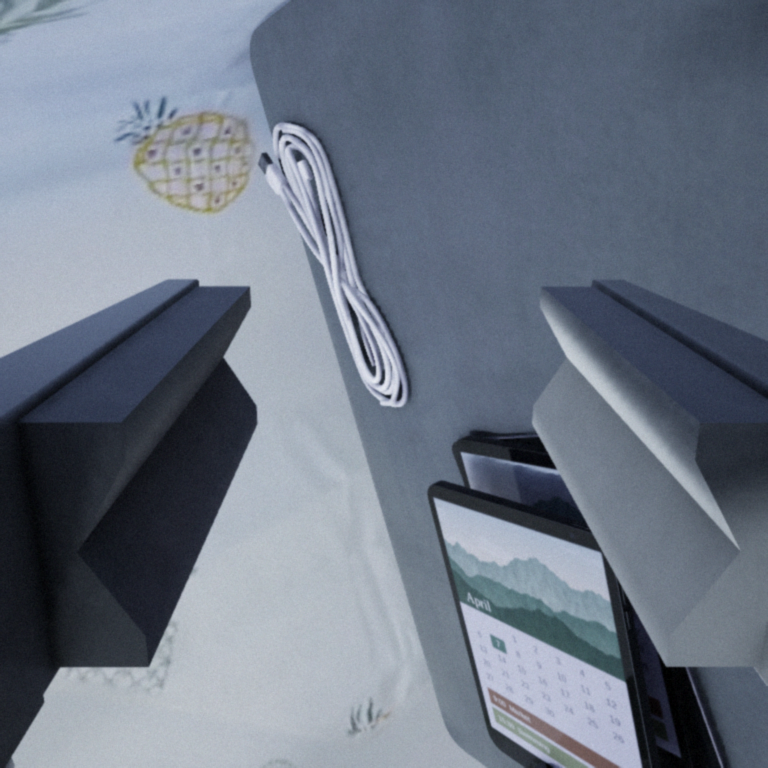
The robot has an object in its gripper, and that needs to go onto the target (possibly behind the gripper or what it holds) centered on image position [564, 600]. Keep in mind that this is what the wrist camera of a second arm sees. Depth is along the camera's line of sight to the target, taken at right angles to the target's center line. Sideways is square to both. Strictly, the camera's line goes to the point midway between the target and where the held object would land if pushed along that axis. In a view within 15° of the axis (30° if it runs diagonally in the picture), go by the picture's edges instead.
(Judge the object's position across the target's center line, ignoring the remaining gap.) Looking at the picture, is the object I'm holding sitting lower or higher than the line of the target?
lower

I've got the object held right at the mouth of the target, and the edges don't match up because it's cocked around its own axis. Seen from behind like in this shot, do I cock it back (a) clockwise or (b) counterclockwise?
b
